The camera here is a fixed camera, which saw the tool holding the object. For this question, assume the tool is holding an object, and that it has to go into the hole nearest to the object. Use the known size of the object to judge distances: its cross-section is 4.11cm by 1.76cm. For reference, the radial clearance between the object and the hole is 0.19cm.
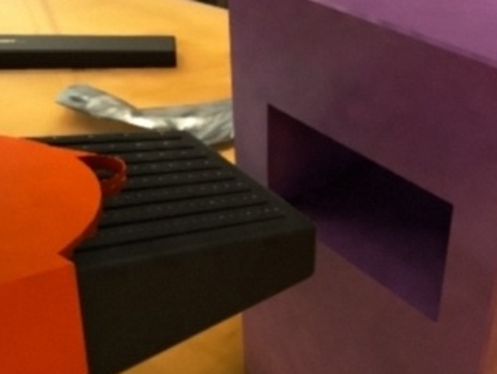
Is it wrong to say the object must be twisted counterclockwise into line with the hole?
Yes

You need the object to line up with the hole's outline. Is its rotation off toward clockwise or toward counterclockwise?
It's off toward counterclockwise.

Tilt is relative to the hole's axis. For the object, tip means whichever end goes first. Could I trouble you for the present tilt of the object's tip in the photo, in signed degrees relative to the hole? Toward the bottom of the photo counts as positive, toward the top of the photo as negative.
+4.5°

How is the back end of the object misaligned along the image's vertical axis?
Tilted up

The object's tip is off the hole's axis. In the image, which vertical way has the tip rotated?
Down

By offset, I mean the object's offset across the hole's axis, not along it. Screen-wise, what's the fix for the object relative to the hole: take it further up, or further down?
Take it further down on the screen.

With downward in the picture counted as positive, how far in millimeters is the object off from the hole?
-7.3 mm

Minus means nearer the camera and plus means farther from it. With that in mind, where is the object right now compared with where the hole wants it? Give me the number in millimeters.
+2.5 mm
